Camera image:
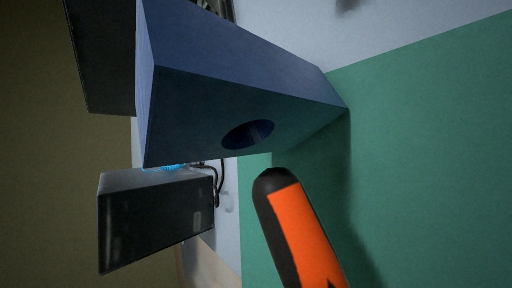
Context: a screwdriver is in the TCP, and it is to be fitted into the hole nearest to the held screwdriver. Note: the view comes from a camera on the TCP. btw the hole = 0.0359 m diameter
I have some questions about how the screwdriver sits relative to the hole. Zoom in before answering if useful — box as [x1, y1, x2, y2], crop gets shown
[140, 38, 390, 288]
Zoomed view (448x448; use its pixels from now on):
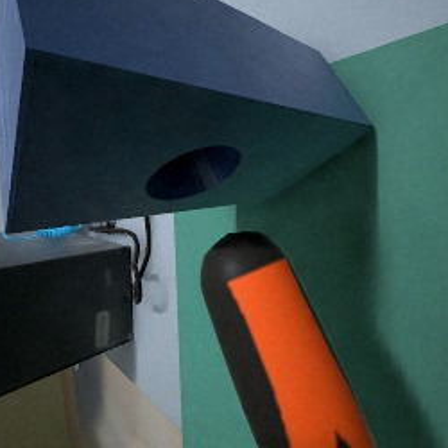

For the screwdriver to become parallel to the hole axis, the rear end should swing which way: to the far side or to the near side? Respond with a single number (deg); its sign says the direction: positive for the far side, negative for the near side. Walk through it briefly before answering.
If it were straight, the screwdriver would be seen about 79° from end-on
It's seen about 82° from end-on
Its rear end leans 82 - 79 = 3° to the far side, so its leading end points to the near side
So: -3
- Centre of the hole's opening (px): [194, 176]
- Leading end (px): [227, 233]
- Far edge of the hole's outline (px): [202, 192]
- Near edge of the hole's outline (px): [184, 153]
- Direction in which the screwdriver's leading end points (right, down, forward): [-0.37, -0.88, 0.30]
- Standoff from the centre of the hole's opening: 23.5 mm
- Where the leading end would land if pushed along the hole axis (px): [202, 173]
